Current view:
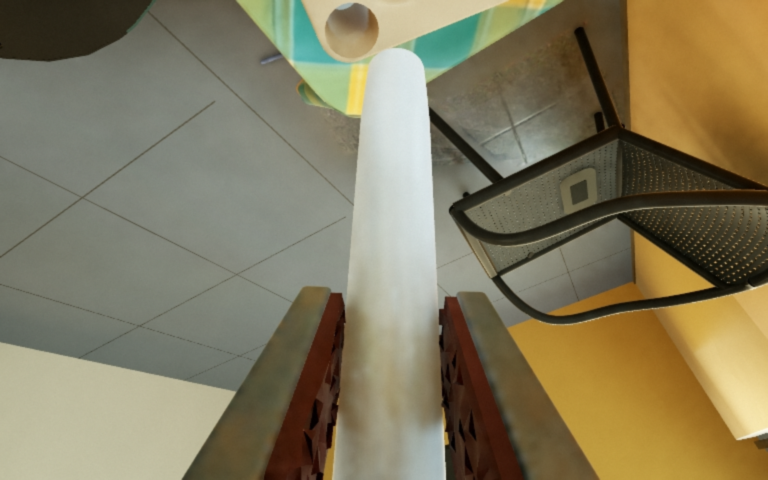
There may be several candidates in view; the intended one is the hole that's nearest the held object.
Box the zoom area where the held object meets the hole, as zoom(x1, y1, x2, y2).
zoom(250, 0, 550, 300)
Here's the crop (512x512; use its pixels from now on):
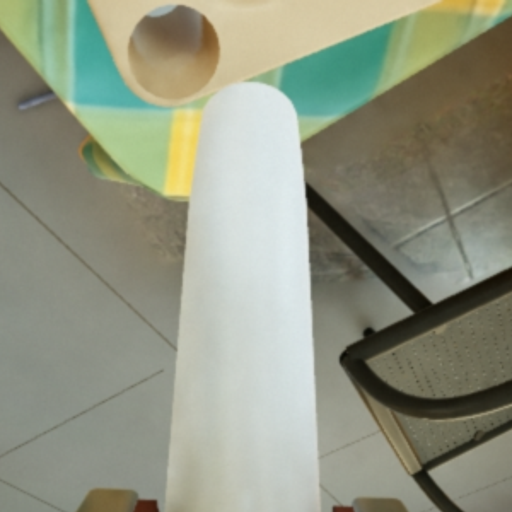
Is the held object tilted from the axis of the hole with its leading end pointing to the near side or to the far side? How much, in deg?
5 degrees to the near side
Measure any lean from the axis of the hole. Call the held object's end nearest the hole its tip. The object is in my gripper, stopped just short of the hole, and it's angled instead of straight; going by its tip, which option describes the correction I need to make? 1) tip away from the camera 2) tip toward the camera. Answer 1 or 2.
1
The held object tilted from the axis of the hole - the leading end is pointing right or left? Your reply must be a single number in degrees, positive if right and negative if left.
14
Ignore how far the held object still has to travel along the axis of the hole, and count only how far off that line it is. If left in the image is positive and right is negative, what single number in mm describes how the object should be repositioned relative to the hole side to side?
+8 mm
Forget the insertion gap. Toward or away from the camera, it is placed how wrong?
Too far away from the camera
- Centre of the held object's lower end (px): (248, 123)
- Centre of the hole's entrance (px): (173, 54)
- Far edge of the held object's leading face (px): (260, 160)
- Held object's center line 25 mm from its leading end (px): (246, 245)
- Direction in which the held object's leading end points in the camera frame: [0.03, -0.88, 0.47]
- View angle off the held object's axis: 39 degrees
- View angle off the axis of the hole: 26 degrees
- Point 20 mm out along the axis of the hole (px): (190, 114)
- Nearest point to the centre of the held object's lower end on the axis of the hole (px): (193, 128)
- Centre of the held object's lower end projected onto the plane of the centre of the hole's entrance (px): (222, 50)
